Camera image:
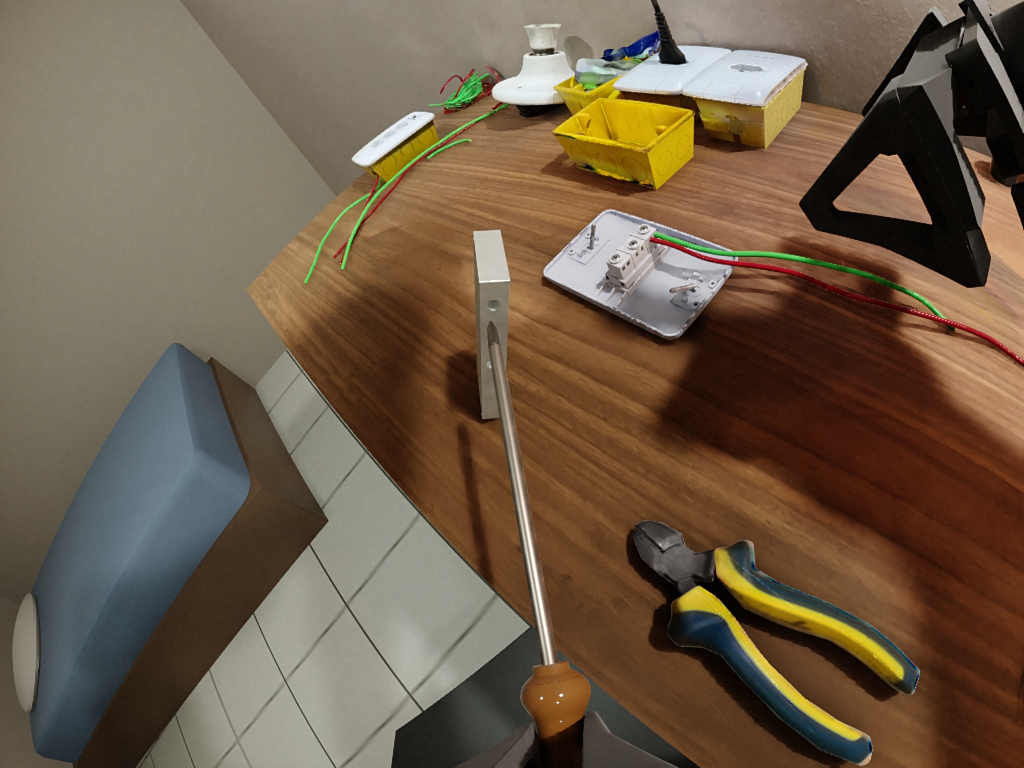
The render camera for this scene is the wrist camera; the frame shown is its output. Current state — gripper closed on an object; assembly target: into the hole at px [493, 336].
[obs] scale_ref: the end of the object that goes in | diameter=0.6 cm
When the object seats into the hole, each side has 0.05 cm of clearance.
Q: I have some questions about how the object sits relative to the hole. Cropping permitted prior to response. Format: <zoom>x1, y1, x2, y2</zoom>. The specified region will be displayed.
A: <zoom>410, 240, 560, 390</zoom>
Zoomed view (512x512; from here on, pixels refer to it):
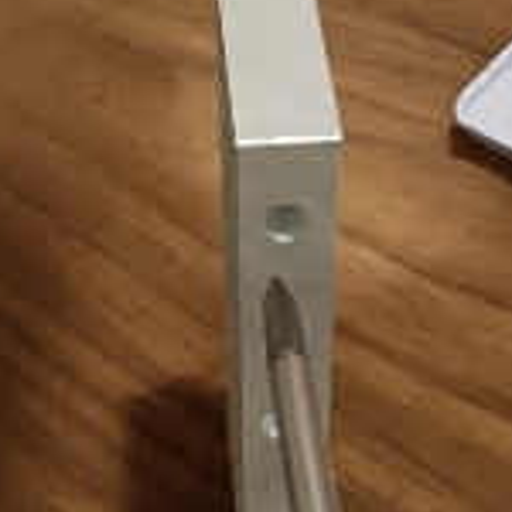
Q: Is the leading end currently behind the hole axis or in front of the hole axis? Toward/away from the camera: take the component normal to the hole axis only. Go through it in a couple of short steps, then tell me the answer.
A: Leading end at (274,278), hole at (284,329)
Gap along the axis ≈ 9.0 mm
Pushed straight in, it lands at (268,232)
Its miss has a component of 98.3 px toward the viewer
Scale that way ≈ 5.02 px/mm
Offset = 98.3 / 5.02 = 19.6 mm
Answer: in front
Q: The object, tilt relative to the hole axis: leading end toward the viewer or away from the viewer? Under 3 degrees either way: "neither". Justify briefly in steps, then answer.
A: If it were straight, the object would be seen about 44° from end-on
It's seen about 52° from end-on
Its rear end leans 52 - 44 = 8° away from the viewer, so its leading end points toward the viewer
Answer: toward
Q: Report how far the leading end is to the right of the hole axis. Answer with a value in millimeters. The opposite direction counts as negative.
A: -0.4
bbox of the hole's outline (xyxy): [261, 313, 308, 346]
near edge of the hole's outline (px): (282,313)
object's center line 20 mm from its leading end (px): (295,401)
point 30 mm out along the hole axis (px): (307,491)
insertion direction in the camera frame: [-0.13, -0.78, 0.61]
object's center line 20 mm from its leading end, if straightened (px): (290,389)
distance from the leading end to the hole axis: 19.6 mm
